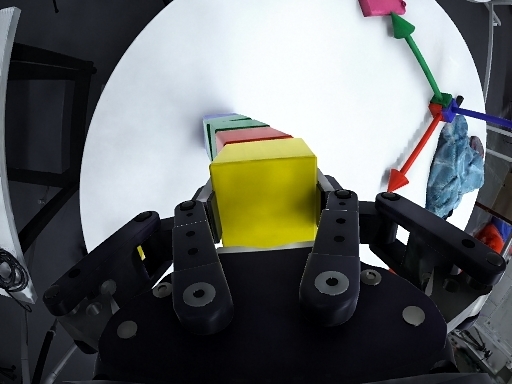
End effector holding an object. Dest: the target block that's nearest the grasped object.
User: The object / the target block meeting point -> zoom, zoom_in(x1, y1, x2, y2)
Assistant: zoom_in(180, 100, 330, 250)
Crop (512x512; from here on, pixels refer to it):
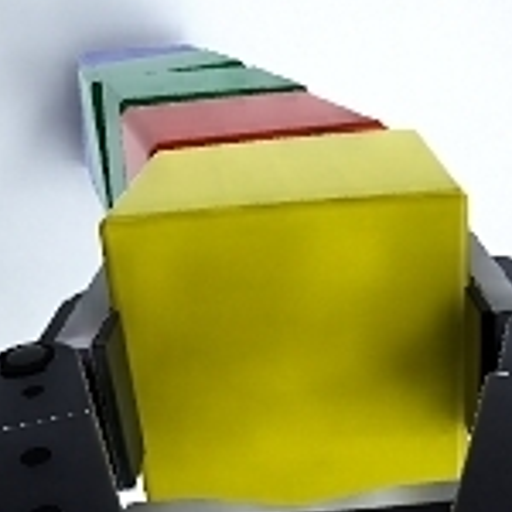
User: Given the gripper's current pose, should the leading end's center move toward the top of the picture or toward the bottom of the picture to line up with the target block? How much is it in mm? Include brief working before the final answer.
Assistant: Leading end at [296, 263], target block at [279, 249]
Gap along the axis ≈ 9.1 mm
Pushed straight on, it lands at [282, 248]
Its miss has a component of 0.9 px toward the top of the picture
Scale that way ≈ 4.65 px/mm
Offset = 0.9 / 4.65 = 0.2 mm
Final answer: Down, 0.2 mm
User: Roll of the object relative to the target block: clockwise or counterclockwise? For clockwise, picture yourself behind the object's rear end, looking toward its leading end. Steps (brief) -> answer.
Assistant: Across its leading end, its midline runs from [168, 274] to [424, 252]
Matched to the target block, that would run from [167, 268] to [424, 259]
So it's rolled about 3° counterclockwise
Final answer: Counterclockwise
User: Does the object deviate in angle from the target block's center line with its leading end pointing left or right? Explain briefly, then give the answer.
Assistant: Leading end at [296, 263]
50 mm back along its center line: [301, 380]
If it were straight, that would be at [405, 378]
The difference has a component of 99.2 px left
At about 6.67 px/mm, that's 99.2 / 6.67 = 14.9 mm
Its rear end leans asin(14.9 / 50) = 17° that way, so its leading end points right
Final answer: Right
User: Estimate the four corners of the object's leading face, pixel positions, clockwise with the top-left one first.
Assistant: [150, 150], [418, 126], [428, 367], [185, 387]
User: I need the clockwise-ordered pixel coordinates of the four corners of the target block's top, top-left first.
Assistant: [147, 145], [391, 121], [389, 338], [169, 376]
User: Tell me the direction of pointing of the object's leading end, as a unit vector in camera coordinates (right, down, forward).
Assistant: [0.03, -0.38, 0.92]
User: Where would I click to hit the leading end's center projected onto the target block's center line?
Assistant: [293, 264]
